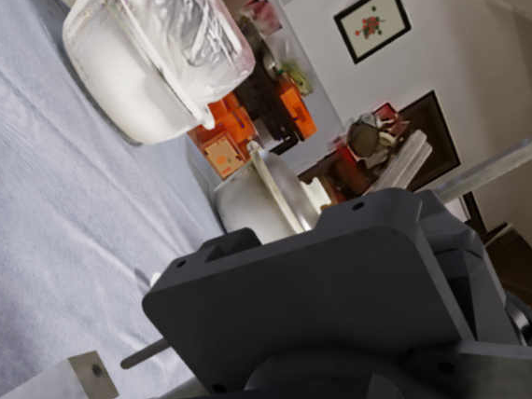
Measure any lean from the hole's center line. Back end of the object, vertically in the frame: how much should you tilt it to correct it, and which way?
2°, up

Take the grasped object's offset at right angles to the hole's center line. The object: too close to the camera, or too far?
Too far

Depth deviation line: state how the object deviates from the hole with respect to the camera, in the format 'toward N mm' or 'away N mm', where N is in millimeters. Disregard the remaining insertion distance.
away 6 mm

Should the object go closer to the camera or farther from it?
Closer

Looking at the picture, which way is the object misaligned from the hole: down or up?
Down

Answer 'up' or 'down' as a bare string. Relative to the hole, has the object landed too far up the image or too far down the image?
down

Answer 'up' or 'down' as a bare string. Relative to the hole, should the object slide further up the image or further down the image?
up
